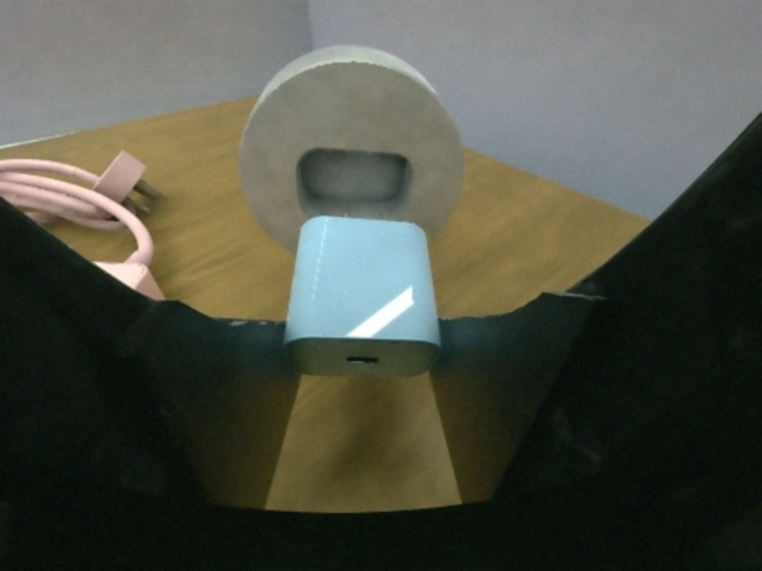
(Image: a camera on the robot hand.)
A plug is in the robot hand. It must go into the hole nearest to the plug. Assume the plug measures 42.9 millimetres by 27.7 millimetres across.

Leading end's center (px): (363, 215)
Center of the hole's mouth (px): (355, 189)
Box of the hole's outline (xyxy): [296, 147, 413, 223]
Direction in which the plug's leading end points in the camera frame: [-0.03, -0.82, 0.57]
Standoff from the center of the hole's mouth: 19.6 mm
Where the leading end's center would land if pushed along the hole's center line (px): (360, 189)
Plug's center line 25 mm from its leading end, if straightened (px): (367, 258)
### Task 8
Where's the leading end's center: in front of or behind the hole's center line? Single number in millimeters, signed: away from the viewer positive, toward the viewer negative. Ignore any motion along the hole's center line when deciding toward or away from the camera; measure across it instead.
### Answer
+0.6
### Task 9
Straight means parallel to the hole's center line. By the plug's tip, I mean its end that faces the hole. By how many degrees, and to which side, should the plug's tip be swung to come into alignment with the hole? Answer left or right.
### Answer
4 degrees, left
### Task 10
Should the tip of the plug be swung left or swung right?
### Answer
It should be swung left.
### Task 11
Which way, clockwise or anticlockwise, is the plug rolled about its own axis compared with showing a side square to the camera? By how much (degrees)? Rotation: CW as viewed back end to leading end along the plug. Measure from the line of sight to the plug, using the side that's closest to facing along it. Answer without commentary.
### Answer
Clockwise, 5 degrees
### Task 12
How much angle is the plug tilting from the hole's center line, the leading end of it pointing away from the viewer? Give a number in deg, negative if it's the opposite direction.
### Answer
-10
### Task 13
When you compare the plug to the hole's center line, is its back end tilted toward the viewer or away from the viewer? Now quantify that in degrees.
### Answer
Away, 10 degrees
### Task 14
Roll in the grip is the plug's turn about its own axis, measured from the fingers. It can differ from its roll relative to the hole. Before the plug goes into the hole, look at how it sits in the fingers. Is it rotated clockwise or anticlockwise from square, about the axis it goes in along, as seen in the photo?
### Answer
It's rotated clockwise from square.
